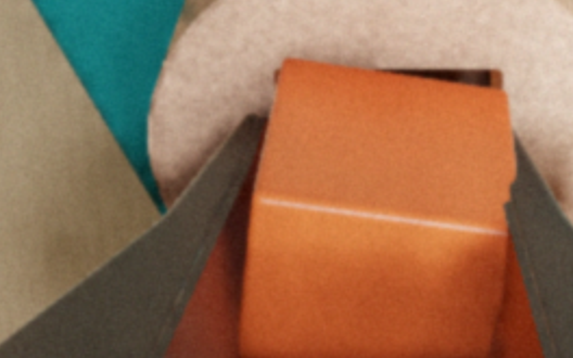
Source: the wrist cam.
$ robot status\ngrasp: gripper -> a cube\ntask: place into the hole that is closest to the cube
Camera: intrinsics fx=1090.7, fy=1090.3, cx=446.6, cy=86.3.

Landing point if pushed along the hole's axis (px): [380, 152]
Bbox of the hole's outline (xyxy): [273, 68, 503, 243]
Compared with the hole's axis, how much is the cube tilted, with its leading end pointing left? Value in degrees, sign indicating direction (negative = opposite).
-1
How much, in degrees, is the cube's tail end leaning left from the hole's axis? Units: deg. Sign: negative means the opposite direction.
+1
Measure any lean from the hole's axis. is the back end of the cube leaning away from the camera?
no
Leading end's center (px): [379, 163]
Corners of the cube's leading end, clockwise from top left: [283, 53], [509, 87], [464, 260], [260, 233]
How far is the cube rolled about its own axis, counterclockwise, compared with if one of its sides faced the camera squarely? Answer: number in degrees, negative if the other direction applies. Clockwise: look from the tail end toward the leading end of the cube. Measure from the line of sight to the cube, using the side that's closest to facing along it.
-6
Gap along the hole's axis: 2 mm
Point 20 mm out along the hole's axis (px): [387, 261]
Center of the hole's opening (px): [389, 161]
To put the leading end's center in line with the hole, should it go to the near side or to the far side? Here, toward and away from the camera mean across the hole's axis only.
Far side
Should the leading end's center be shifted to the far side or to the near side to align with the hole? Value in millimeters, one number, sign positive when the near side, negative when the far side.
-1
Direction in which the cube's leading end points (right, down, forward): [-0.01, -0.53, 0.85]
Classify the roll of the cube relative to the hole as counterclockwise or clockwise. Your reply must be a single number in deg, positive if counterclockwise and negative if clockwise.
-9
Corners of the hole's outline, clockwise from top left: [273, 68], [503, 69], [492, 243], [286, 243]
